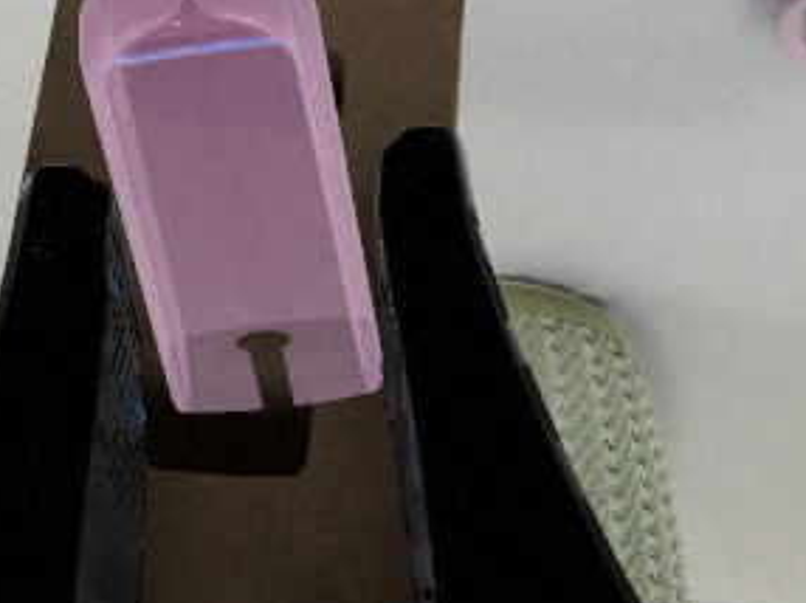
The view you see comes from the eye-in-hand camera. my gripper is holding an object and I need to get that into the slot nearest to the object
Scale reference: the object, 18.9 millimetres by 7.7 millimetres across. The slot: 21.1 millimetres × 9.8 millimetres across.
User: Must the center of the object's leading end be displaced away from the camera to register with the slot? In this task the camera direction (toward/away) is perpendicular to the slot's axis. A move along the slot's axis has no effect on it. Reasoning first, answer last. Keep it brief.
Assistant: Leading end at (274, 364), slot at (193, 417)
Gap along the axis ≈ 2.8 mm
Pushed straight in, it lands at (276, 375)
Its miss has a component of 19.3 px away from the camera
Scale that way ≈ 10.86 px/mm
Offset = 19.3 / 10.86 = 1.8 mm
Final answer: No
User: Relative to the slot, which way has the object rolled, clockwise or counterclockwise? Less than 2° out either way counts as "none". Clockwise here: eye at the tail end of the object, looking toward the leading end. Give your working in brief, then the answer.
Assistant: Across its leading end, its midline runs from (169, 376) to (381, 353)
Matched to the slot, that would run from (169, 355) to (381, 374)
So it's rolled about 12° counterclockwise
Final answer: Counterclockwise
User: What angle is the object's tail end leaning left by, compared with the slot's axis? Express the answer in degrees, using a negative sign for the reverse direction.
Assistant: 1
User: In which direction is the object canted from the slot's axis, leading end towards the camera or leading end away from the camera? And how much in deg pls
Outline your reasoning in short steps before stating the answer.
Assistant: If it were straight, the object would be seen about 19° from end-on
It's seen about 18° from end-on
Its tail end leans 19 - 18 = 1° towards the camera, so its leading end points away from the camera
Final answer: Away, 1°
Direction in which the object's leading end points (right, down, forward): [0.10, 0.50, 0.86]
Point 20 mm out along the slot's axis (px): (167, 339)
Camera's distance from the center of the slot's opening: 16.5 cm
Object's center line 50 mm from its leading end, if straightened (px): (224, 106)
